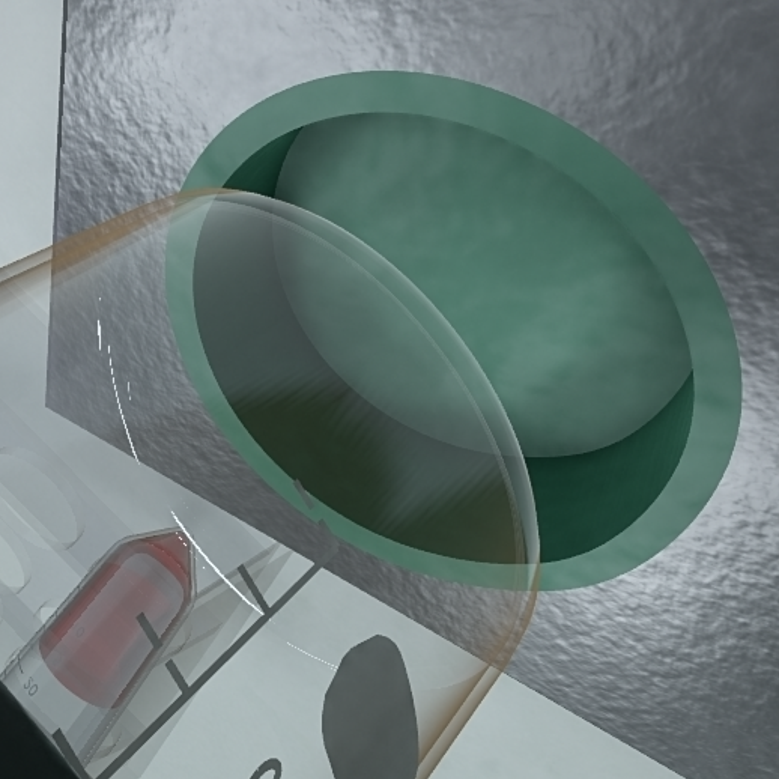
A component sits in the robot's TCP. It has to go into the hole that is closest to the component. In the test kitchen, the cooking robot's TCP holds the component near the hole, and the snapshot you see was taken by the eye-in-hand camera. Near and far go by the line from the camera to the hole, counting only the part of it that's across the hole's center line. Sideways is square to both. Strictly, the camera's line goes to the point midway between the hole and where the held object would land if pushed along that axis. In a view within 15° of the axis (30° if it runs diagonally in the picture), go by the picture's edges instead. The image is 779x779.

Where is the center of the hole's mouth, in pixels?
(413, 362)
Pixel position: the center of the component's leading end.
(298, 437)
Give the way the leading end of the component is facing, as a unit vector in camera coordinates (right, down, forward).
[0.64, -0.37, 0.67]
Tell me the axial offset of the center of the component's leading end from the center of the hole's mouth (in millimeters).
20.5
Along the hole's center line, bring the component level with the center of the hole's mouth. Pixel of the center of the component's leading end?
(362, 352)
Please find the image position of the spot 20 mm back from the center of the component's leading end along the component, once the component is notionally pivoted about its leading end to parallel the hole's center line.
(215, 547)
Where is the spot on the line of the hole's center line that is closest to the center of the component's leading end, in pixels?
(354, 451)
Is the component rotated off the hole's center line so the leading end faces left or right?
Right
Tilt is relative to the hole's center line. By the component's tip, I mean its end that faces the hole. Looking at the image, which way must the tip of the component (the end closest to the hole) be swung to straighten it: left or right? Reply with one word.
left
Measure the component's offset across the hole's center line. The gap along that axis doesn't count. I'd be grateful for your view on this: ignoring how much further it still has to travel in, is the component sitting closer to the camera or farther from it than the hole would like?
farther
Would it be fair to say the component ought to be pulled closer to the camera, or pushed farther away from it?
pulled
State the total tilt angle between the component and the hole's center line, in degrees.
13
